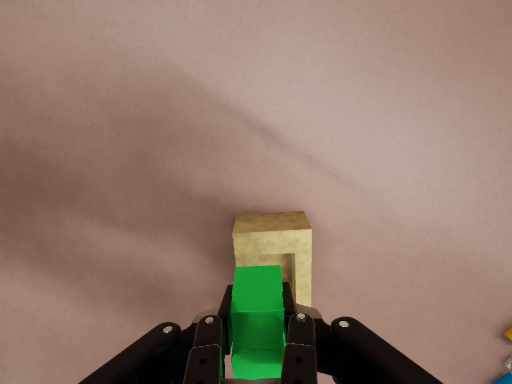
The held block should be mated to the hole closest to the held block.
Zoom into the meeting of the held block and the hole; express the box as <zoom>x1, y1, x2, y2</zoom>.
<zoom>170, 164, 390, 384</zoom>
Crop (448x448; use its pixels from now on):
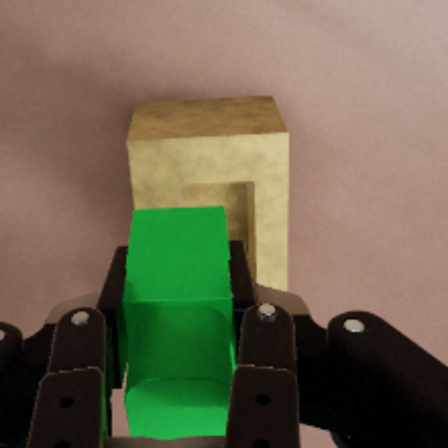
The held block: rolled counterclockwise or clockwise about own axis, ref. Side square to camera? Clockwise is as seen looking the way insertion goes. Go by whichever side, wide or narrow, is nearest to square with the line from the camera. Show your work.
Across its leading end, its midline runs from (141, 275) to (226, 272)
Square to the camera, that would run from (141, 273) to (226, 274)
So it's rolled about 3° counterclockwise
Final answer: counterclockwise
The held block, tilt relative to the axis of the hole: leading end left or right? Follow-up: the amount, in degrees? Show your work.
Leading end at (183, 273)
50 mm back along its center line: (184, 424)
If it were straight, that would be at (183, 413)
The difference has a component of 0.1 px right
At about 3.69 px/mm, that's 0.1 / 3.69 = 0.0 mm
Its back end leans asin(0.0 / 50) = 0° that way
Final answer: 0°
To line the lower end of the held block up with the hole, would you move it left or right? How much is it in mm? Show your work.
Leading end at (183, 273), hole at (218, 246)
Gap along the axis ≈ 28.7 mm
Pushed straight in, it lands at (184, 223)
Its miss has a component of 33.5 px left
Scale that way ≈ 2.33 px/mm
Offset = 33.5 / 2.33 = 14.4 mm
Final answer: right, 14.4 mm
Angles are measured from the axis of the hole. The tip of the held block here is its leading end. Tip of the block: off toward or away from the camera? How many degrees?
Toward, 5°
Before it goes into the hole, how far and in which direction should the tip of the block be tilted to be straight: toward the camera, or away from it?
5° away from the camera
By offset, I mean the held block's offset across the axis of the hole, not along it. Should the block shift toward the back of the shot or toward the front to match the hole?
Toward the back
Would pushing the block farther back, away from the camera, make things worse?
No
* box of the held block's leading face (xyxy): [133, 204, 227, 333]
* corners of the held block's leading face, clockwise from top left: (133, 208), (224, 204), (227, 330), (148, 333)
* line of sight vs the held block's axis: 48°
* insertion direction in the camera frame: [0.02, -0.32, 0.95]
